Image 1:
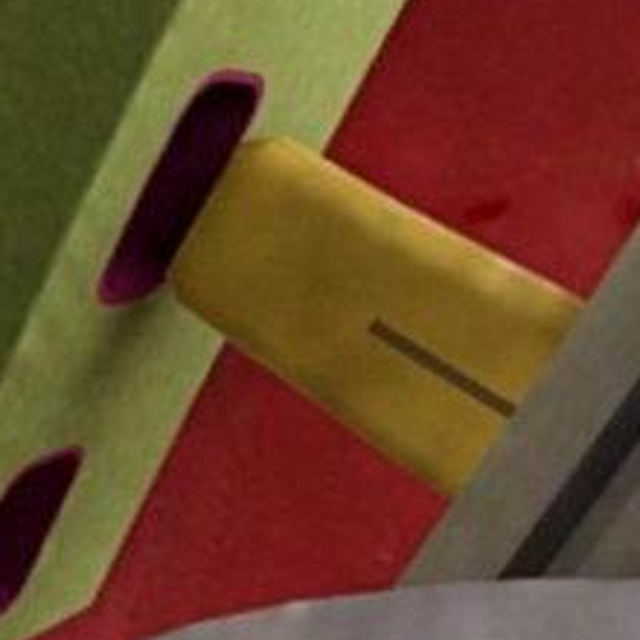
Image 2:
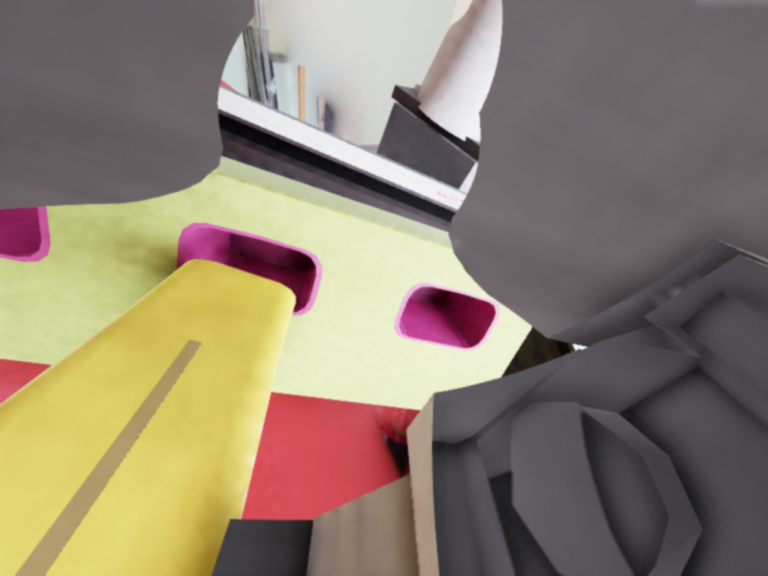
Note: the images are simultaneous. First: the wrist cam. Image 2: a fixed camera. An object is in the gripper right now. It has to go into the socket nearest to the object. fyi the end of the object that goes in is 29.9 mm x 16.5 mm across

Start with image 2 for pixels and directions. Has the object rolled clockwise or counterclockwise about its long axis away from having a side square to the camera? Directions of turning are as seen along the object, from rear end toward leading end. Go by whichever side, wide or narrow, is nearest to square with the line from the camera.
counterclockwise
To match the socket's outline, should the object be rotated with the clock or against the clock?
against
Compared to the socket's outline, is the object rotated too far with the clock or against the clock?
with
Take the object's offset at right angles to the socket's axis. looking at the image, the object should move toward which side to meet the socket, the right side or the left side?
the right side
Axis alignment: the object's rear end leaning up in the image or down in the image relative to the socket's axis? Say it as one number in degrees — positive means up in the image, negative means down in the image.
-10
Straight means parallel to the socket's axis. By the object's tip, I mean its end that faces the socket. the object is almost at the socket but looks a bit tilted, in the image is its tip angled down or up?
its tip is angled up.
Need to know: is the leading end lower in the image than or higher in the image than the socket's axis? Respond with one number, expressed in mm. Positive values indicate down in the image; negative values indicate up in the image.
2.4
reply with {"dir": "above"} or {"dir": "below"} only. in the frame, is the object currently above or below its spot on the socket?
{"dir": "below"}
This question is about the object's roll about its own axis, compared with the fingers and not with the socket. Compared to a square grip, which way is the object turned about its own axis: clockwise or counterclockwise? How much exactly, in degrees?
clockwise, 8°
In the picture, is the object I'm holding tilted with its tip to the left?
No
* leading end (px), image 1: (211, 206)
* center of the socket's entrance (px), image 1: (181, 189)
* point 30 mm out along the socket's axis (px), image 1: (357, 308)
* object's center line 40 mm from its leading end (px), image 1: (457, 364)
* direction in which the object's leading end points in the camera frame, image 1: [-0.85, -0.53, 0.02]
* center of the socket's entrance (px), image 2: (252, 273)
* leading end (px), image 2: (246, 287)
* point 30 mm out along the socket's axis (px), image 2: (207, 333)
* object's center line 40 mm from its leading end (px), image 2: (146, 439)
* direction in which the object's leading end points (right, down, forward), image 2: [-0.05, -0.57, 0.82]
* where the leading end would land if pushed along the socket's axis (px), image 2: (250, 281)
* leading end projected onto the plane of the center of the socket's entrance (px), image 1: (189, 191)
